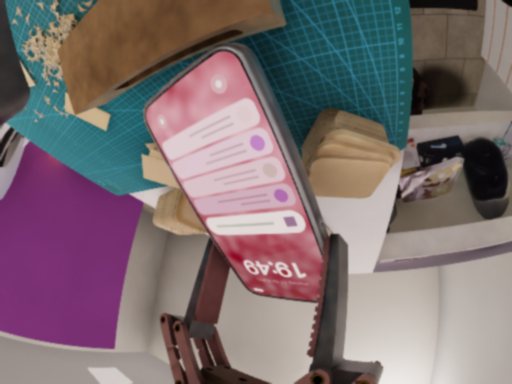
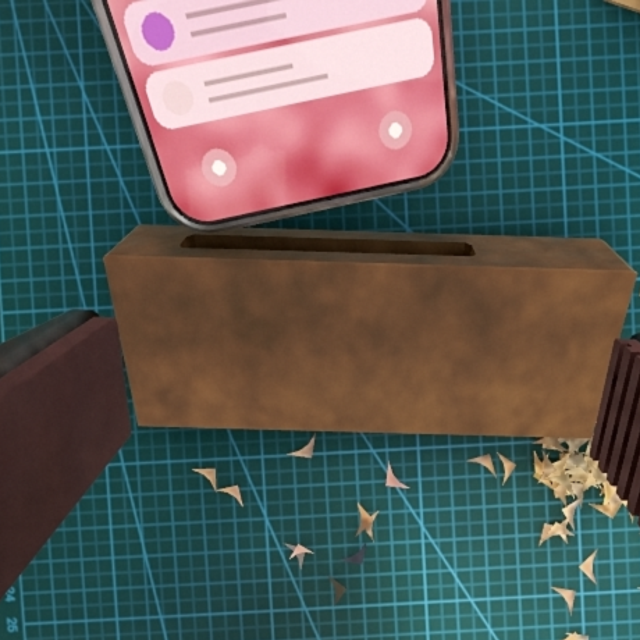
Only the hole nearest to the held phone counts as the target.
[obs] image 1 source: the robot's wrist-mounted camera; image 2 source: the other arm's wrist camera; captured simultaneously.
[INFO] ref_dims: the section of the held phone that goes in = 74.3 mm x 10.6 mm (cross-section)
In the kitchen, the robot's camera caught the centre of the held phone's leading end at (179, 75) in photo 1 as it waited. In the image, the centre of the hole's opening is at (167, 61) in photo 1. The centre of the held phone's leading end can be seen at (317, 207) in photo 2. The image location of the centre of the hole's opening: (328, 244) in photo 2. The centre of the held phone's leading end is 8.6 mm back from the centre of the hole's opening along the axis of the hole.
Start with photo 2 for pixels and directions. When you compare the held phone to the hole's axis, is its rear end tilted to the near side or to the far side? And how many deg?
0°
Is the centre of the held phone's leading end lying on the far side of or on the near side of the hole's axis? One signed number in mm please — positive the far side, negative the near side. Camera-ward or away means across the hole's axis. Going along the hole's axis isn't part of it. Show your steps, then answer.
Photo 2: leading end at (317, 207), hole at (328, 244)
Photo 1: leading end at (179, 75), hole at (167, 61)
Let g be the gap along the axis, d the offset away from photo 2's camera, and s the offset to the right in photo 2
s ≈ -2.8 mm
In photo 2 it looks 9.0 mm out along the axis: 0.96 g + 0.29 d = 9.0
In photo 1 it looks 3.8 mm across the axis (right is positive): 0.66 d - 0.75 s = 3.8
Solving: g = 8.6 mm, d = 2.6 mm
So: 2.6
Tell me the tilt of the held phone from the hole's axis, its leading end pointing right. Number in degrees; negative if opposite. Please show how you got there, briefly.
Leading end at (317, 207)
30 mm back along its center line: (290, 73)
If it were straight, that would be at (315, 71)
The difference has a component of 25.0 px left
At about 4.41 px/mm, that's 25.0 / 4.41 = 5.7 mm
Its rear end leans asin(5.7 / 30) = 11° that way, so its leading end points right
So: 11
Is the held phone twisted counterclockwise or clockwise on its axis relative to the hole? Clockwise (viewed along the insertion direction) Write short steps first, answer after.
Across its leading end, its midline runs from (197, 233) to (435, 182)
Matched to the hole, that would run from (200, 227) to (439, 187)
So it's rolled about 10° counterclockwise
So: Counterclockwise
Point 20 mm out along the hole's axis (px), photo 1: (179, 100)
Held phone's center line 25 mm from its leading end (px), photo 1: (202, 121)
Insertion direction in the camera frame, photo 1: [-0.24, -0.86, -0.46]
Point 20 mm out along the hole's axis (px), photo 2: (328, 161)
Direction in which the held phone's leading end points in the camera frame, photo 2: [0.16, 0.80, 0.57]
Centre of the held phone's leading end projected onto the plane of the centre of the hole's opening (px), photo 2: (318, 241)
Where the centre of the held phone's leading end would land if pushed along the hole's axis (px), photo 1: (175, 59)
